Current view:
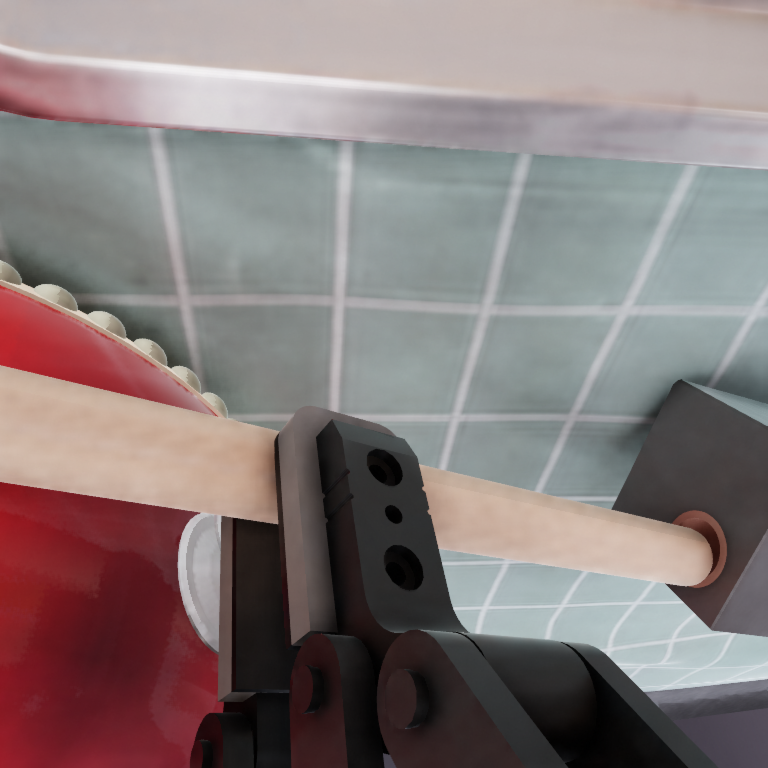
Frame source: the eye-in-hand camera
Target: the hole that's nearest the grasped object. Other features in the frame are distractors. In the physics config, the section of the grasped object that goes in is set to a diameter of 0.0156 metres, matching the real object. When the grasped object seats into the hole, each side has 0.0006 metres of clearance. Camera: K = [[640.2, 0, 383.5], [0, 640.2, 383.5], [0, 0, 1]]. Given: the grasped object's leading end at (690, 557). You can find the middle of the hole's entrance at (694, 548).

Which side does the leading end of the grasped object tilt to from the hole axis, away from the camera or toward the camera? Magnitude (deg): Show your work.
Leading end at (690, 557)
50 mm back along its center line: (568, 533)
If it were straight, that would be at (538, 532)
The difference has a component of 26.1 px toward the camera
At about 2.58 px/mm, that's 26.1 / 2.58 = 10.1 mm
Its back end leans asin(10.1 / 50) = 12° that way, so its leading end points away from the camera
So: Away, 12°
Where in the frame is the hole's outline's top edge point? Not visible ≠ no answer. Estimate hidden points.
(696, 517)
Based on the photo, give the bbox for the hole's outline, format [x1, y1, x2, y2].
[670, 517, 720, 579]
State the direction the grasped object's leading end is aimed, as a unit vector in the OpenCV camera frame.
[0.82, 0.25, 0.52]
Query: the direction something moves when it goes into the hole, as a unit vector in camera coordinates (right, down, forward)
[0.91, 0.22, 0.34]
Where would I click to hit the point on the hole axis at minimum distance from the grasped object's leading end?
(688, 547)
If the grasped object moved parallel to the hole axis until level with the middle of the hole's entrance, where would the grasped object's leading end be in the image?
(695, 558)
